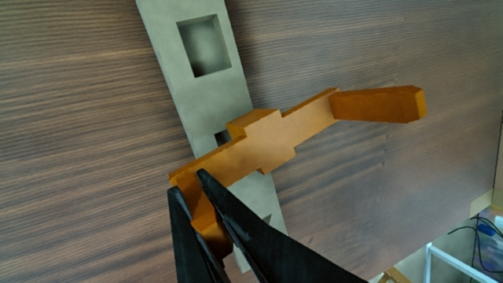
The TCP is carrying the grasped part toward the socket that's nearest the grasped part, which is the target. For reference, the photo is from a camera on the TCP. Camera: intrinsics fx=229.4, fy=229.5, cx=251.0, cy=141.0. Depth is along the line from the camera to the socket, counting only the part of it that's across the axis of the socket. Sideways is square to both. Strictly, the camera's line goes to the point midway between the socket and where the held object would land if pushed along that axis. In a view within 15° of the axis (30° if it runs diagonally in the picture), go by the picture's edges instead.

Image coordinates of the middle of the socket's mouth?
[237, 148]
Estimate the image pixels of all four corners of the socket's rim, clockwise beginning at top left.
[213, 134], [247, 121], [259, 161], [227, 175]
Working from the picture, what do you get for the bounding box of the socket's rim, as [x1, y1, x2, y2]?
[213, 121, 259, 175]
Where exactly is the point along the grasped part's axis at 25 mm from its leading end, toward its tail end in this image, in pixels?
[266, 141]
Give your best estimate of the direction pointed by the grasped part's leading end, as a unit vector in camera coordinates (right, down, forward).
[-0.40, -0.13, 0.91]
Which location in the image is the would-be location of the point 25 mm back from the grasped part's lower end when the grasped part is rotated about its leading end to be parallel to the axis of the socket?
[266, 144]
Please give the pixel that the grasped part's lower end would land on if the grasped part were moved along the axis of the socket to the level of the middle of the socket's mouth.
[247, 135]
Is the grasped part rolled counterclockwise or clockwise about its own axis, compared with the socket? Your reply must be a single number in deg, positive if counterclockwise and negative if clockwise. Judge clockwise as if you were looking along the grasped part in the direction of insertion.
6
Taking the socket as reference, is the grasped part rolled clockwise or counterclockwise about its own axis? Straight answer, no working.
Counterclockwise
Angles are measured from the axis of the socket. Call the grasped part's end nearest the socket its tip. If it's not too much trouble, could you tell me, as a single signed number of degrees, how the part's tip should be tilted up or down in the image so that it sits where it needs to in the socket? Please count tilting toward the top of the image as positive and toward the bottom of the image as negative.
+4°
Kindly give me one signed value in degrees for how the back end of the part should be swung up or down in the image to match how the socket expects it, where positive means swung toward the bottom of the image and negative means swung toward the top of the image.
+4°
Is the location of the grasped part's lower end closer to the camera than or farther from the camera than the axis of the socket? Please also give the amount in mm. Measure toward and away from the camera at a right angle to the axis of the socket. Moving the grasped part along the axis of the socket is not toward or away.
1 mm farther
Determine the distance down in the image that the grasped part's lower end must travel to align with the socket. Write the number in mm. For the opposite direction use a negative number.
11
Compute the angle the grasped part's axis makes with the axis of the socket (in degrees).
5
